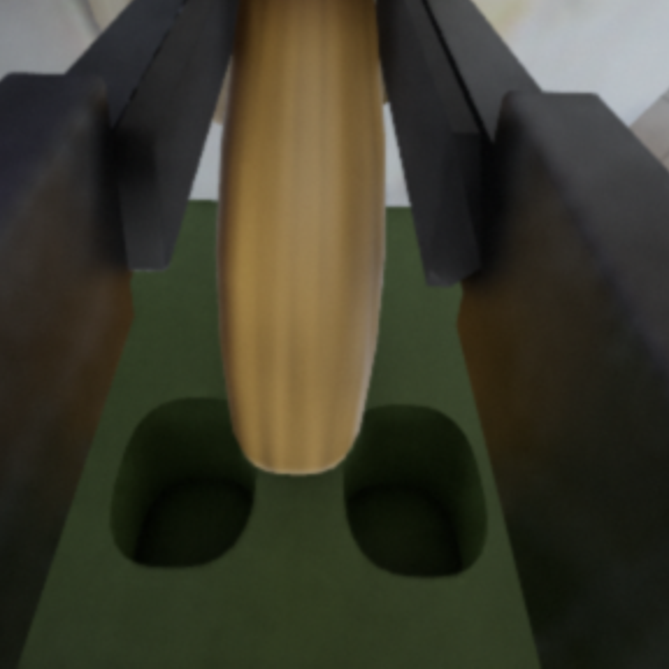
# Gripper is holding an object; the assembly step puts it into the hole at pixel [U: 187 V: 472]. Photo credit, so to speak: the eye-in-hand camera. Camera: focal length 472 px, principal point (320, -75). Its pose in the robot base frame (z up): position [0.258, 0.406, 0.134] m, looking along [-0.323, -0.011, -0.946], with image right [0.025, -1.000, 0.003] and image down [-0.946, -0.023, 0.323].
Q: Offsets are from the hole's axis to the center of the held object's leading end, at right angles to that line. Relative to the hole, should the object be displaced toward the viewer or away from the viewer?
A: Away from the viewer

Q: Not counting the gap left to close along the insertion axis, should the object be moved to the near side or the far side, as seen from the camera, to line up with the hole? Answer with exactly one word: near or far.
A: far

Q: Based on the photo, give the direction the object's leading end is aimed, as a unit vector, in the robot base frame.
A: [-1.00, 0.01, 0.08]

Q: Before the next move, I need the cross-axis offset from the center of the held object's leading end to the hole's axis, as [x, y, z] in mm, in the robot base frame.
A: [0.1, 24.6, -4.6]

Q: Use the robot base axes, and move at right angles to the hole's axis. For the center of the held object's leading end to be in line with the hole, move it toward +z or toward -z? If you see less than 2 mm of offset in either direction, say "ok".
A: -z

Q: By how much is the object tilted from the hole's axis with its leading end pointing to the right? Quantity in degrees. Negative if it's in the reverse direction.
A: -1

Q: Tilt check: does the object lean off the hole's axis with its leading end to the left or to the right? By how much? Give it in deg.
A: Left, 1°

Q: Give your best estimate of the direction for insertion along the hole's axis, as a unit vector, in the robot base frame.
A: [-1.00, 0.00, 0.00]

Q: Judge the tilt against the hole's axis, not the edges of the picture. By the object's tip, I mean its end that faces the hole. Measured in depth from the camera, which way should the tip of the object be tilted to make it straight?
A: Away from the camera

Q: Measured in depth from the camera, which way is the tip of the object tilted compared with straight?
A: Toward the camera

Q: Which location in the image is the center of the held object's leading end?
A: (296, 412)

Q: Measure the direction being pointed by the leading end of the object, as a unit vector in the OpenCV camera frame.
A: [-0.03, 0.97, 0.25]

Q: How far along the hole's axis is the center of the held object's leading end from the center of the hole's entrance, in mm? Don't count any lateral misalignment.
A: 33 mm

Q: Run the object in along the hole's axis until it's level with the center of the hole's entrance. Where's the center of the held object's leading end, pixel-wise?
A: (295, 503)

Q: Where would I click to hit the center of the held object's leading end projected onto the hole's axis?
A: (177, 381)
